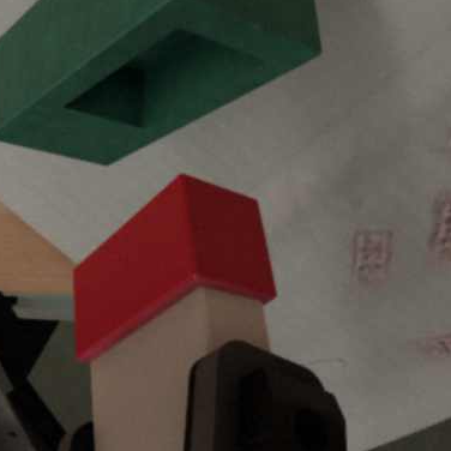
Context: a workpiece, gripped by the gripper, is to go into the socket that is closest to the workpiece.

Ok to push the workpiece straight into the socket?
No. Tilt the workpiece's tail end 5.1° left and 17.7° to the far side, pivoting on its leading end. Then push it straight in.

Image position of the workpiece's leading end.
x=160, y=236

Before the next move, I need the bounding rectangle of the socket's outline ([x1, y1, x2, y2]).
[62, 27, 267, 129]

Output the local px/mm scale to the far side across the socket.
2.1

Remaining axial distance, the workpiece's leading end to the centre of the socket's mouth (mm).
32.4 mm

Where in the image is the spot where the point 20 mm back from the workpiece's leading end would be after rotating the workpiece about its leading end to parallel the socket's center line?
x=161, y=338

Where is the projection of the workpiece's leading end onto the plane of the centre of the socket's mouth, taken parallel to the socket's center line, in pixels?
x=158, y=86
